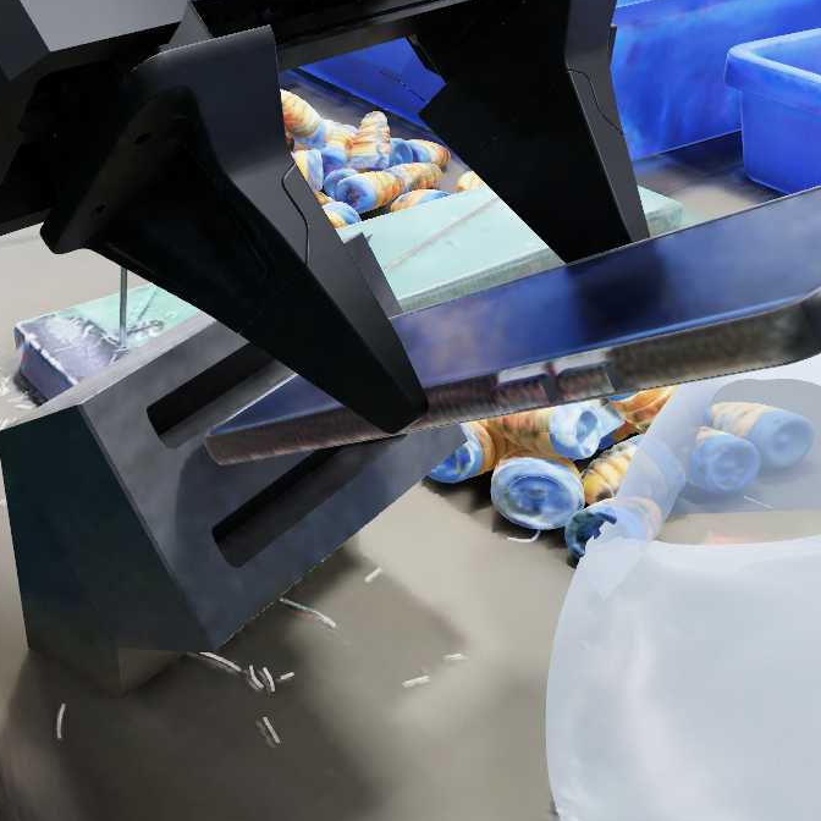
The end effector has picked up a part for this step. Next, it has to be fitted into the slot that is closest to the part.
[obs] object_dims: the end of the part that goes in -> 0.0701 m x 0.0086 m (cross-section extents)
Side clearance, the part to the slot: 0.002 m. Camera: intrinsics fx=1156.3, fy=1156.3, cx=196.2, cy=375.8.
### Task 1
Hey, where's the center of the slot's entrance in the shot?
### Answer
(258, 364)
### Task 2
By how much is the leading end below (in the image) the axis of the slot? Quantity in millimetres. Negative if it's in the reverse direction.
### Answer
9.4
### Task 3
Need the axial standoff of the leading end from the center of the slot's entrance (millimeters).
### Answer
5.4
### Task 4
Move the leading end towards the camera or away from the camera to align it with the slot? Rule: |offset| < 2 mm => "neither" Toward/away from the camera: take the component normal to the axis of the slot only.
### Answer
towards
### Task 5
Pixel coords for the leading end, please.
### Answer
(292, 392)
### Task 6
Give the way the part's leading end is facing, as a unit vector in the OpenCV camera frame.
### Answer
[-0.52, 0.16, 0.84]
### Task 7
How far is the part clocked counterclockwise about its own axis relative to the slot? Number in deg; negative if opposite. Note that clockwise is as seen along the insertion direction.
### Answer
-1
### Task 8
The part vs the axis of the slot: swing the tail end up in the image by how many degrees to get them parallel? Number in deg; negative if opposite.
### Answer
0
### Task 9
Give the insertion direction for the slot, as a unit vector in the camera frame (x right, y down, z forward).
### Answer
[-0.53, 0.17, 0.83]
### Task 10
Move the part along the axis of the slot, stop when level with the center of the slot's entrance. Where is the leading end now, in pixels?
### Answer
(279, 395)
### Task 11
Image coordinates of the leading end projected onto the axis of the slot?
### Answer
(270, 361)
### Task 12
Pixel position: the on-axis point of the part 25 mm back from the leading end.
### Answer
(353, 376)
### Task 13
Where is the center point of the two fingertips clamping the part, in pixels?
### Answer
(539, 355)
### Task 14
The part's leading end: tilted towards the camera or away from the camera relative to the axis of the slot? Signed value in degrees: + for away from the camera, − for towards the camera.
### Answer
1
